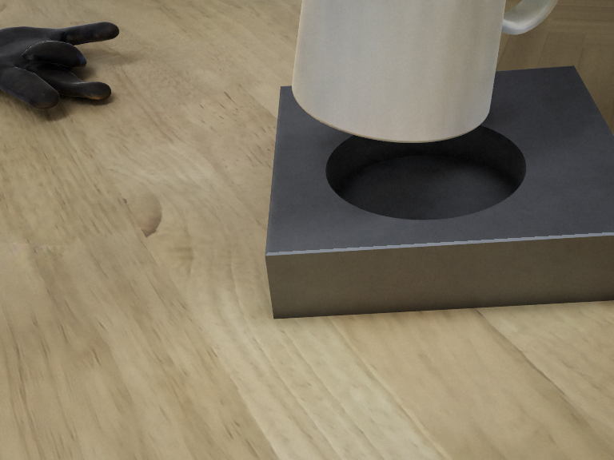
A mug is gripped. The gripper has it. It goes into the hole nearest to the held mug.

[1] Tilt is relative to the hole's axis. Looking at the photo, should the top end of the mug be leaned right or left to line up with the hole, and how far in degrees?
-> Left, 9°

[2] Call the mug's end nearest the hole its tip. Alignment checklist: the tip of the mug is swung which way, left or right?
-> left

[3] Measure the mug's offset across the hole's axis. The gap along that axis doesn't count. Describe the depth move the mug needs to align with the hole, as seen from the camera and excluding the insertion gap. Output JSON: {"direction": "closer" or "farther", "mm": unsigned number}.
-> {"direction": "closer", "mm": 4.3}

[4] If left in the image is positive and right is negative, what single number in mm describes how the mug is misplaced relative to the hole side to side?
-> +14.1 mm

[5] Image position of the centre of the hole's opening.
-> (424, 164)

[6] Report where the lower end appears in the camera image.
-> (390, 95)

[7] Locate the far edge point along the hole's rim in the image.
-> (422, 118)

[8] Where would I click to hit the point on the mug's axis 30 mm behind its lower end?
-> (399, 28)

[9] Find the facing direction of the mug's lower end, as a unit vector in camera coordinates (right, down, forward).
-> [-0.07, 0.81, 0.58]

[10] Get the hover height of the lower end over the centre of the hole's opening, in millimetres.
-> 32.3 mm

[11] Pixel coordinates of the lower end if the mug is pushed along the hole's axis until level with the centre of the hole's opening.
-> (392, 160)

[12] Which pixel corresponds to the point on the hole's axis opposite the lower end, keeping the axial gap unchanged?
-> (423, 98)

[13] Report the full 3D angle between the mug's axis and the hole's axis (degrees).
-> 9°

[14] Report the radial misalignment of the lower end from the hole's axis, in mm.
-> 14.7 mm
